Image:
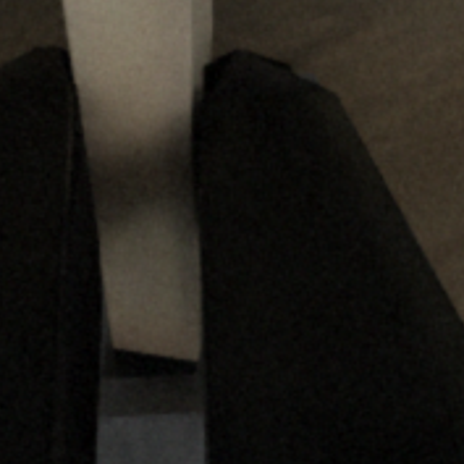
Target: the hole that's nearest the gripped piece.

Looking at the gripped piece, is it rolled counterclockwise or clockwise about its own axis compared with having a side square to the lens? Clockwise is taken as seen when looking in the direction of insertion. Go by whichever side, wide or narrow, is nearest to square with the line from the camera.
Clockwise
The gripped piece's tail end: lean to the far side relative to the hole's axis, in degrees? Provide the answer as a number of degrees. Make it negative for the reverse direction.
-20.5
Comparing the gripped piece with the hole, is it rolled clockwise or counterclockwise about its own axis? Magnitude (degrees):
Clockwise, 11.0°
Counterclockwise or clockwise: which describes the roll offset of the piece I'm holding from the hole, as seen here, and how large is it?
Clockwise, 11.0°.
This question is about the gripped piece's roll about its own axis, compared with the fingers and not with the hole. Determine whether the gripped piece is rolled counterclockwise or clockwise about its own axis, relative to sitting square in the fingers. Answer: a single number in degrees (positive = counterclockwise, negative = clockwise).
-11.5
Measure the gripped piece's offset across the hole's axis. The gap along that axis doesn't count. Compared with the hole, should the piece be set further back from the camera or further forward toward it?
Further back
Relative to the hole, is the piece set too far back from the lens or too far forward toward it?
Too far forward toward the lens, 2.7 mm.
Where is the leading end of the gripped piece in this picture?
[164, 309]
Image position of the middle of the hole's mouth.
[152, 337]
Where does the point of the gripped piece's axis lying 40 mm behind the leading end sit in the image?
[148, 70]
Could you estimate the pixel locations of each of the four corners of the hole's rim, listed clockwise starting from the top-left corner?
[110, 305], [196, 300], [198, 373], [102, 379]
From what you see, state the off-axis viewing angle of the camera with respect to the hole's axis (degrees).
47.2°
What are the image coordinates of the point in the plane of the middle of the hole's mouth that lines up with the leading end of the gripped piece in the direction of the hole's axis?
[167, 353]
